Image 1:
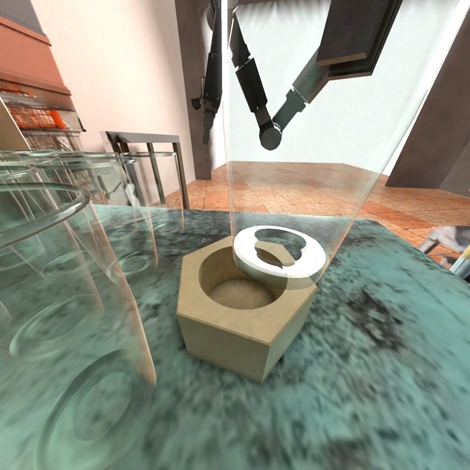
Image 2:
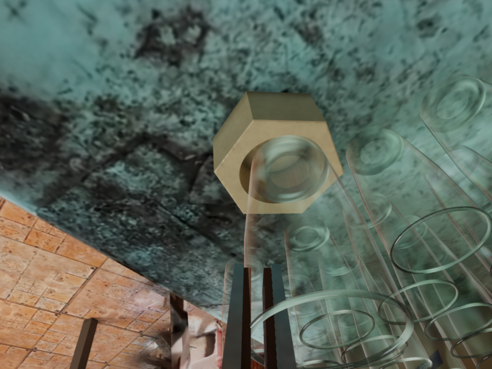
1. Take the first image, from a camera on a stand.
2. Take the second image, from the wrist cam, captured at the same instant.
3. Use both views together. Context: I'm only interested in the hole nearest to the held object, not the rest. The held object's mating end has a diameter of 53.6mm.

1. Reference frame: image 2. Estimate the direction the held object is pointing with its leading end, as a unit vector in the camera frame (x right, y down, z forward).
[-0.04, -0.63, 0.77]
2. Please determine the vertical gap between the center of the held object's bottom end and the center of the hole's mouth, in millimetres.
22 mm
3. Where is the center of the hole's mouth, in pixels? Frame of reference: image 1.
(242, 269)
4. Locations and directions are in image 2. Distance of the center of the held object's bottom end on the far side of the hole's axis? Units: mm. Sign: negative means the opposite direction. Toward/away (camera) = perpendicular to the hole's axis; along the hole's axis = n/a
-21
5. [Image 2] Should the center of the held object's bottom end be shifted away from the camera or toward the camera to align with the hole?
away
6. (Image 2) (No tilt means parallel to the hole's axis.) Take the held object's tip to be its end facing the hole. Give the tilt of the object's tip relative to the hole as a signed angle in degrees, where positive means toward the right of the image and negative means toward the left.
+3°
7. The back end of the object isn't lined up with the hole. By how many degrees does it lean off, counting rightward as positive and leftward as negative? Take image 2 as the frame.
-3°
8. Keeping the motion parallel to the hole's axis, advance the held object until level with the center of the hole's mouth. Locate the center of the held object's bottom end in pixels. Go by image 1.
(270, 286)
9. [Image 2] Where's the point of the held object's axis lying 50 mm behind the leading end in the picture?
(302, 226)
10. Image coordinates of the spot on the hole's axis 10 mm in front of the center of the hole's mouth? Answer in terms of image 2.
(283, 181)
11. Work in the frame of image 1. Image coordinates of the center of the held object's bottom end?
(275, 257)
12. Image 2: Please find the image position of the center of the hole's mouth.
(280, 172)
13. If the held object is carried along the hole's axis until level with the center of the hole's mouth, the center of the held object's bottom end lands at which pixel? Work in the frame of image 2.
(281, 147)
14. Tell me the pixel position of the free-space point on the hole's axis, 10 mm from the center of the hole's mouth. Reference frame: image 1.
(242, 258)
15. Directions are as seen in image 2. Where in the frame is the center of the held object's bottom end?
(287, 166)
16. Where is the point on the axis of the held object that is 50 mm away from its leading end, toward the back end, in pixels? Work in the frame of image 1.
(296, 151)
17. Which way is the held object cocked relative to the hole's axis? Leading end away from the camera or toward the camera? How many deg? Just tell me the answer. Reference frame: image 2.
away, 1 degree
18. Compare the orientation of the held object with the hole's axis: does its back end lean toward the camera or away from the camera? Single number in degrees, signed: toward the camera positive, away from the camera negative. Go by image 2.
+1
